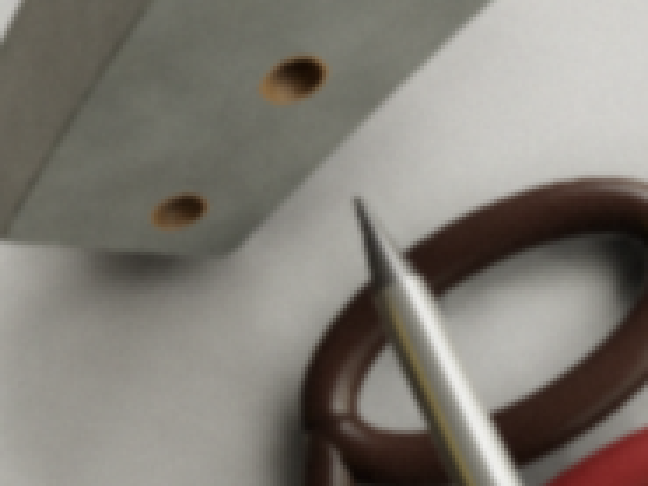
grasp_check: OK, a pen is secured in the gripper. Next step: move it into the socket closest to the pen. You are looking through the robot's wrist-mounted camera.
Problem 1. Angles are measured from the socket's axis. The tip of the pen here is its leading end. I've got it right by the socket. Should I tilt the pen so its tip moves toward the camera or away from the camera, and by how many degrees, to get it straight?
Tip away from the camera, 4°
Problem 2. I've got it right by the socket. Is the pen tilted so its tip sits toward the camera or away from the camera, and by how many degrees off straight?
Tip toward the camera, 4°
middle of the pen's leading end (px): (356, 195)
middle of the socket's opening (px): (294, 80)
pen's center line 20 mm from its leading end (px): (417, 332)
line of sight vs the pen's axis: 66°
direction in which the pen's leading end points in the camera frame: [-0.42, -0.87, 0.26]
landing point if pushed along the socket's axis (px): (306, 75)
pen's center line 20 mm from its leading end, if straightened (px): (414, 329)
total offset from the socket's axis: 1.9 mm
